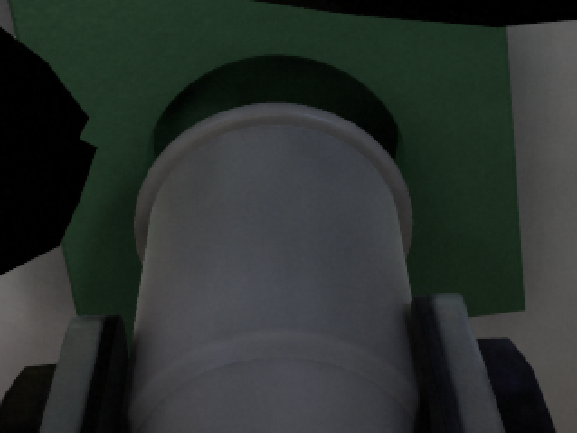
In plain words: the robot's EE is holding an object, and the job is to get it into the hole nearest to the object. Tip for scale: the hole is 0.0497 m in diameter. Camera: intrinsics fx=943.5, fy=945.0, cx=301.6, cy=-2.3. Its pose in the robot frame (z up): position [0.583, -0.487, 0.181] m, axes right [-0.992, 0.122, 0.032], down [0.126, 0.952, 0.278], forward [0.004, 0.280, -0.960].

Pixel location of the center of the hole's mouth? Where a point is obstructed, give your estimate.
[276, 181]
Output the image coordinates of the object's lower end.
[274, 220]
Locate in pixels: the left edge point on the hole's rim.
[142, 183]
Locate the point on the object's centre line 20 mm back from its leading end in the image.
[275, 296]
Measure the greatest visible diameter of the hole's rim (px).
267
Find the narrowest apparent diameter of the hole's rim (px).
241
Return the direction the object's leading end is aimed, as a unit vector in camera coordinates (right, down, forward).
[-0.03, -0.36, 0.93]
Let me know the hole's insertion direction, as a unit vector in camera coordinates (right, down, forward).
[-0.03, -0.28, 0.96]
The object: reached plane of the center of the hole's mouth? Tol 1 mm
no
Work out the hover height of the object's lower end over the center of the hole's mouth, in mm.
15.3
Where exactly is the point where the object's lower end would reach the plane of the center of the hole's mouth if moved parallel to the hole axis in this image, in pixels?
[273, 178]
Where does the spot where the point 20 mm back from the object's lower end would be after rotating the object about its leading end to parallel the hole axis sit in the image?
[274, 287]
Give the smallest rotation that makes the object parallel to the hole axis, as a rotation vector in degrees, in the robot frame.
[5, 0, 0]
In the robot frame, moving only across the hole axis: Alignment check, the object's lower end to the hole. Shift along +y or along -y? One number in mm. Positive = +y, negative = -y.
0.6
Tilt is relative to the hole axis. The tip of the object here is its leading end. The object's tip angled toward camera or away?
toward
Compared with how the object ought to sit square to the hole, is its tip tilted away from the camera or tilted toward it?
Toward it
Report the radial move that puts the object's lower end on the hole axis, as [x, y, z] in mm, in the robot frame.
[-0.4, 0.6, 0.0]
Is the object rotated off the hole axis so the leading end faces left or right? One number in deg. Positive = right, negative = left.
0
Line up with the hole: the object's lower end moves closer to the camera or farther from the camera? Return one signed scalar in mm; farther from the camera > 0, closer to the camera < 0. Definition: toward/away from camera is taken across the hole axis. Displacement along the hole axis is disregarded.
0.5
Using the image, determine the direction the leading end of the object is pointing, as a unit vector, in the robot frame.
[-0.01, -0.08, -1.00]
